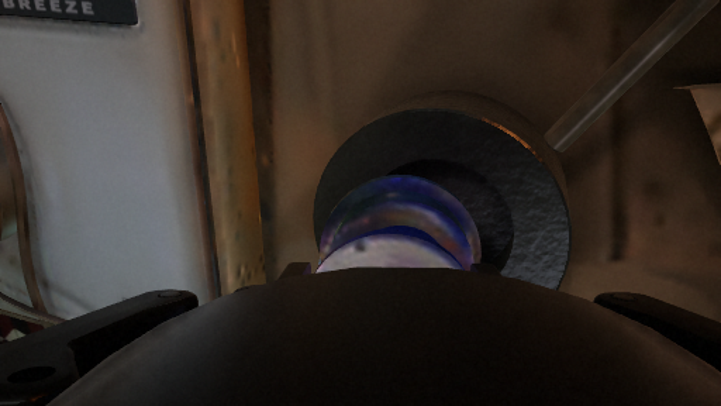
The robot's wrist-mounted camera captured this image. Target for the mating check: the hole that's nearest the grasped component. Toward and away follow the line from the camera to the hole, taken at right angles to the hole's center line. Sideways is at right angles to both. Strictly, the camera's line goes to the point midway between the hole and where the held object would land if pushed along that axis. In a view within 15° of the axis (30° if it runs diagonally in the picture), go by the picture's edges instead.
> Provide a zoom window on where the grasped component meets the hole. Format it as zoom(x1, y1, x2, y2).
zoom(230, 16, 620, 406)
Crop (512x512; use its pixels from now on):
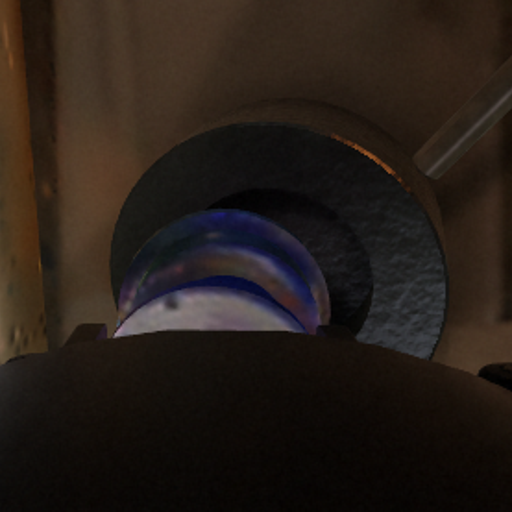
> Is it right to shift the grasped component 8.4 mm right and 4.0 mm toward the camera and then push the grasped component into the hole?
No. Tilt the grasped component's back end 10° left and 11° away from the camera, pivoting on its leading end. Then make that move, and slide it straight in.
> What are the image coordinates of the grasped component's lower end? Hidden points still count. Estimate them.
[219, 317]
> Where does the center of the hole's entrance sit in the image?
[267, 290]
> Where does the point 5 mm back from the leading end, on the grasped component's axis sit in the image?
[219, 324]
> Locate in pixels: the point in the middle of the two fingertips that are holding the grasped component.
[211, 365]
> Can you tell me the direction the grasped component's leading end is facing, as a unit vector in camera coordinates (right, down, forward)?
[0.07, -0.26, 0.96]
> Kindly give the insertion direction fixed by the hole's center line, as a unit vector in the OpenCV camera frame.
[0.30, -0.35, 0.89]
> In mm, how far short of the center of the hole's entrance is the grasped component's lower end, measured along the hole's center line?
18.2 mm
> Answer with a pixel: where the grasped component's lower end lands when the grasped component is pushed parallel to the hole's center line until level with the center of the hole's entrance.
[234, 288]
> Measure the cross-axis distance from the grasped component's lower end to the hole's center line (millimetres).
9.3 mm
